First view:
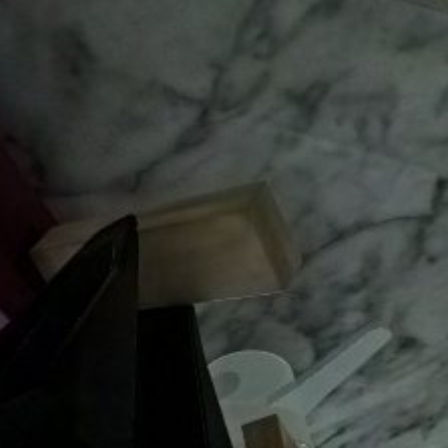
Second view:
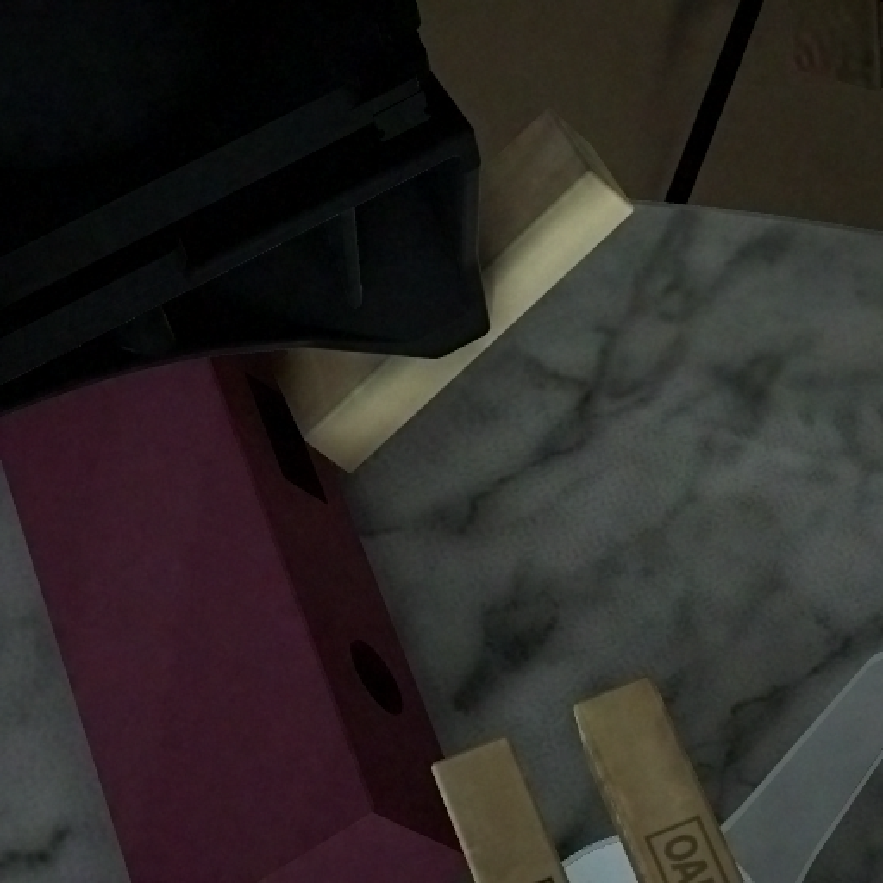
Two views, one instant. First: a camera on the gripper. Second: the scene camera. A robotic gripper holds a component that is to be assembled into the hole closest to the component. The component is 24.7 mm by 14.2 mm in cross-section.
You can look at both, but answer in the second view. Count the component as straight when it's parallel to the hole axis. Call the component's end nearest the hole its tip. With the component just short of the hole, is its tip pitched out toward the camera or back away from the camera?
Out toward the camera
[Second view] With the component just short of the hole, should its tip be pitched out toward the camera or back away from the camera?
Back away from the camera
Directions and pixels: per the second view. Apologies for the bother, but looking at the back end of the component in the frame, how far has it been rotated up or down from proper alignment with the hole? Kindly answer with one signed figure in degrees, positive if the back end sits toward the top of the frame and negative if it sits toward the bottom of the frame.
+9°
